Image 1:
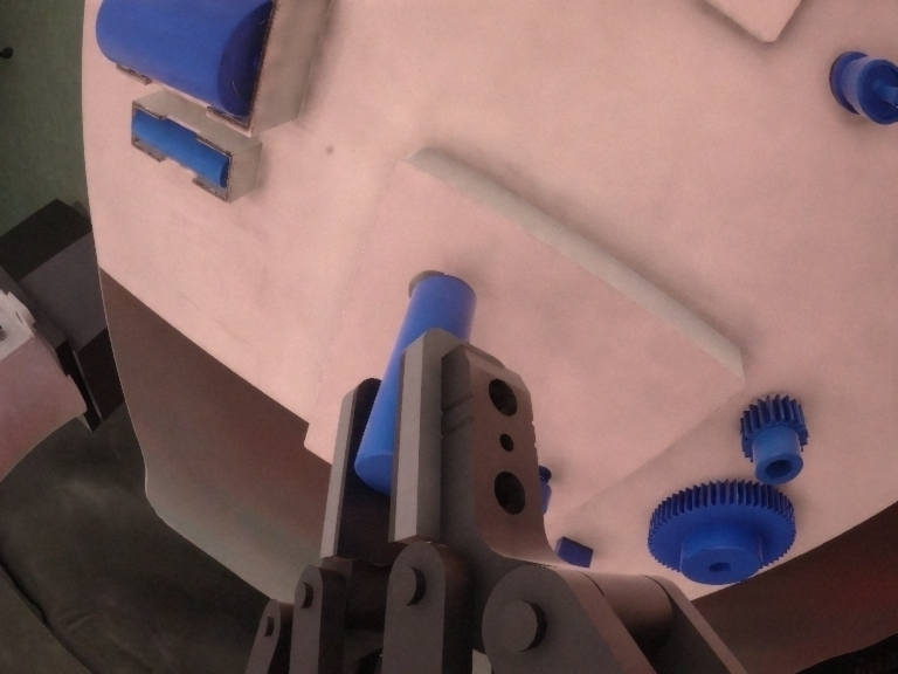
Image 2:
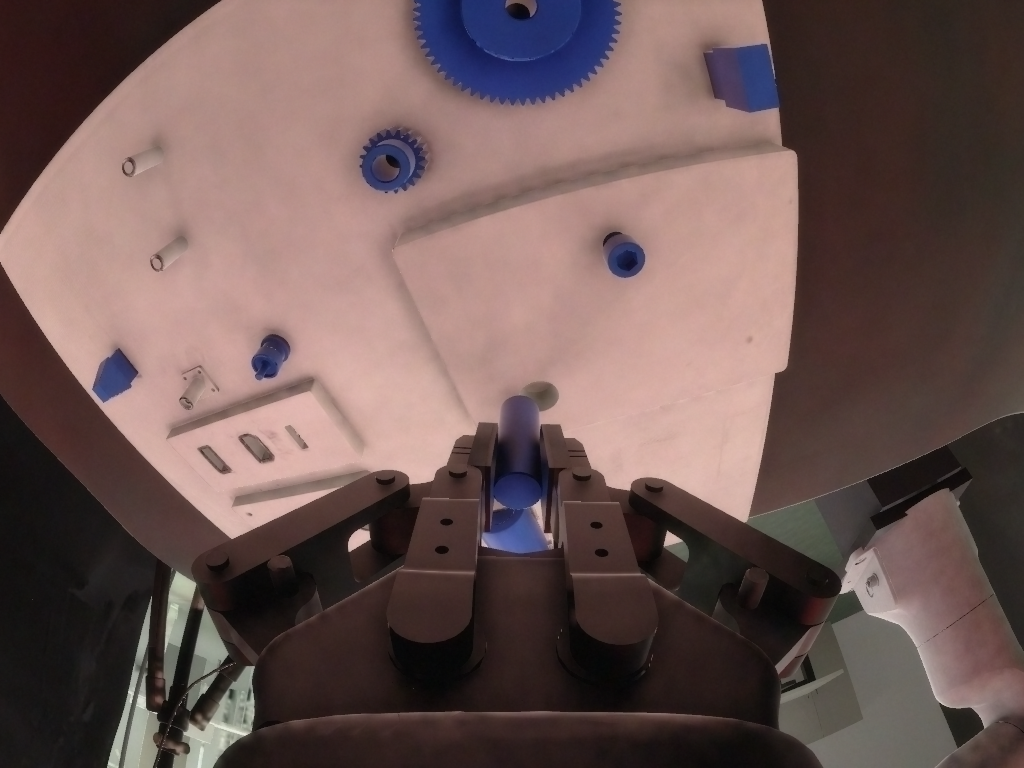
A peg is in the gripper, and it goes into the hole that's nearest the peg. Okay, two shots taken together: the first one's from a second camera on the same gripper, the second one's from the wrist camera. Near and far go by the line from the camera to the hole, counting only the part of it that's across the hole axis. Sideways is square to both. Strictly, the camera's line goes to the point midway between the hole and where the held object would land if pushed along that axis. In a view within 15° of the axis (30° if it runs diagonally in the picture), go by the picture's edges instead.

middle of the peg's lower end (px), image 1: (444, 299)
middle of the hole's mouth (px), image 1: (437, 298)
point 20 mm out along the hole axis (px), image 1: (405, 343)
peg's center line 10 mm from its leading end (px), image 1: (437, 327)
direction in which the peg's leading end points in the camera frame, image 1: [0.16, -0.68, 0.72]
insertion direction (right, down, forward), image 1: [0.36, -0.59, 0.73]
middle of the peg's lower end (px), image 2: (519, 411)
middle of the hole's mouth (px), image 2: (538, 397)
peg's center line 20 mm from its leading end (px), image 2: (518, 439)
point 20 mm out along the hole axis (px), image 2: (543, 430)
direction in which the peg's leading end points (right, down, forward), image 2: [0.03, -0.46, 0.89]
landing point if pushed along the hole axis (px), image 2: (518, 397)
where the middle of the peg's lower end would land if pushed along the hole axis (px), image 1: (457, 281)
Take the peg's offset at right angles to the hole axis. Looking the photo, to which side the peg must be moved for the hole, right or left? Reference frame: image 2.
Right
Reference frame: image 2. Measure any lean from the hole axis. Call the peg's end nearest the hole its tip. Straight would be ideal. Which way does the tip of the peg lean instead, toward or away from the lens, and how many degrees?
Away from the lens, 12°
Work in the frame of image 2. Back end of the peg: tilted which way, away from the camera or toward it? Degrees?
Toward the camera, 12°
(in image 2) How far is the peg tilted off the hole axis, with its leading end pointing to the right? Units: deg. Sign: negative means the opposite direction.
3
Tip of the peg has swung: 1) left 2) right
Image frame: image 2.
2
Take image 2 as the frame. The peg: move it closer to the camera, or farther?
Farther
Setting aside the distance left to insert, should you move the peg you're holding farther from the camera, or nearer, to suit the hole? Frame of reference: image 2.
Farther
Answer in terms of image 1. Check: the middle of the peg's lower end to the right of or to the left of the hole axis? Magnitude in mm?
2 mm right
